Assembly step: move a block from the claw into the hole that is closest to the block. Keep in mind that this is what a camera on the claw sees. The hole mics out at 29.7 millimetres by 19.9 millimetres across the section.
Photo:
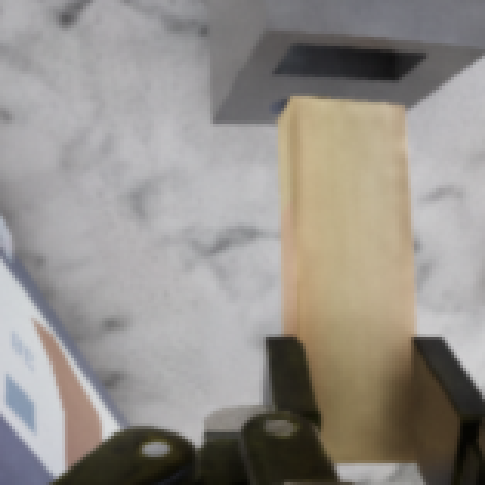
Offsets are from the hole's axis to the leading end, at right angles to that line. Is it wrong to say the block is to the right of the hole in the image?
Yes
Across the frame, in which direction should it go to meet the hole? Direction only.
right
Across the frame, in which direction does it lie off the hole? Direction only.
left
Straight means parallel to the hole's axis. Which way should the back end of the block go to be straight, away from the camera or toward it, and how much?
Away from the camera, 6 degrees.
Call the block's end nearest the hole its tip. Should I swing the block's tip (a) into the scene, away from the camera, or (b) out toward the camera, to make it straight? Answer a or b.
b
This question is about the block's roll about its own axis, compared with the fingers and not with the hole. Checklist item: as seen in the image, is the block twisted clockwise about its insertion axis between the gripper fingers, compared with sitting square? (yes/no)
Yes
